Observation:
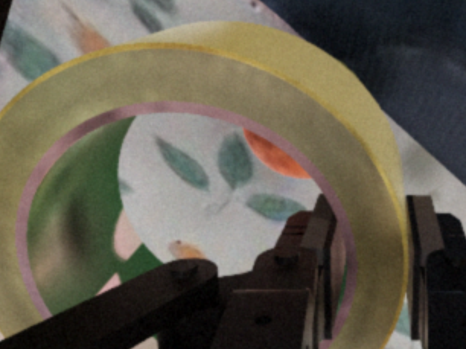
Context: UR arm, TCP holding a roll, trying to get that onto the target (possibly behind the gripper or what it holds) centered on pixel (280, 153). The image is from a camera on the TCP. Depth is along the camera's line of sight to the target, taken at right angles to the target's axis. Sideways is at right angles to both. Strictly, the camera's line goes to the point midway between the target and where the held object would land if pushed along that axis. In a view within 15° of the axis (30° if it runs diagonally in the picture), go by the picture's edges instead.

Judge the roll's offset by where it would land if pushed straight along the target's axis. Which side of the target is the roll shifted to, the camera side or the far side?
The camera side, 5.5 mm.
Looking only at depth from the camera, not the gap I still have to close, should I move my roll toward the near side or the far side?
Toward the far side.
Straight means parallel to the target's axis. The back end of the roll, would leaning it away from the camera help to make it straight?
Yes
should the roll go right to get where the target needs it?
yes
